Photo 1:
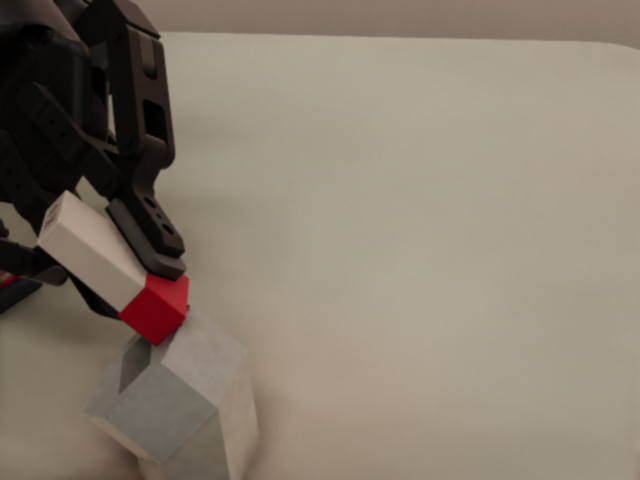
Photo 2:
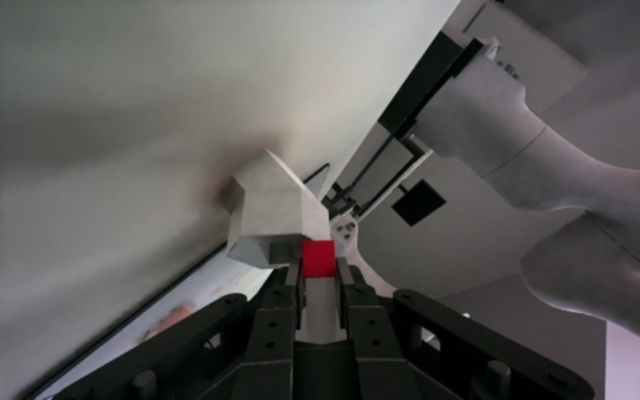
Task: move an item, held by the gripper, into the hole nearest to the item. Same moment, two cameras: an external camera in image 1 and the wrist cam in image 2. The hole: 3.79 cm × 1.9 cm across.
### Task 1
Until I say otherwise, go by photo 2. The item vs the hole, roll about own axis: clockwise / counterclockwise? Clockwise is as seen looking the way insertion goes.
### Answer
clockwise
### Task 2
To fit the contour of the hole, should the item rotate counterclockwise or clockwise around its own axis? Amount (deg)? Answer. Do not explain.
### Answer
counterclockwise, 2.2°
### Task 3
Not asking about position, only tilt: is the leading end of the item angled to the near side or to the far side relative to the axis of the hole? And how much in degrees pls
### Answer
0.0°
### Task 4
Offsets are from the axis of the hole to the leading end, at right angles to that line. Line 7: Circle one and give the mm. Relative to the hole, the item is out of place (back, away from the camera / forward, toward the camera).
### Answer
Forward, toward the camera, 5.3 mm
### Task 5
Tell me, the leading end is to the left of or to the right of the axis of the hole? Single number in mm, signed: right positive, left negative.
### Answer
24.1
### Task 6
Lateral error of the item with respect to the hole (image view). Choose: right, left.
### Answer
Right
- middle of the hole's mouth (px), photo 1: (136,359)
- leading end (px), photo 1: (173,312)
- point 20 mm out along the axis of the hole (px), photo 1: (98,329)
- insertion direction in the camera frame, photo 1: [0.73, 0.62, 0.29]
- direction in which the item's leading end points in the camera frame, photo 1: [0.74, 0.61, 0.29]
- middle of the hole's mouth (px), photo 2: (278,254)
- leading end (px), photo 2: (317,252)
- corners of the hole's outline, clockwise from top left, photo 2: (257,243), (291,241), (296,263), (268,264)
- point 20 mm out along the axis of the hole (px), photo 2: (278,286)
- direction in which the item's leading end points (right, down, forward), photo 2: [-0.04, -0.85, 0.53]
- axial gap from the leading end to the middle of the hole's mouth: 1.4 mm
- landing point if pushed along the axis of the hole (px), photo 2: (317,249)
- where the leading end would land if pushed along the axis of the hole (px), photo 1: (176,315)
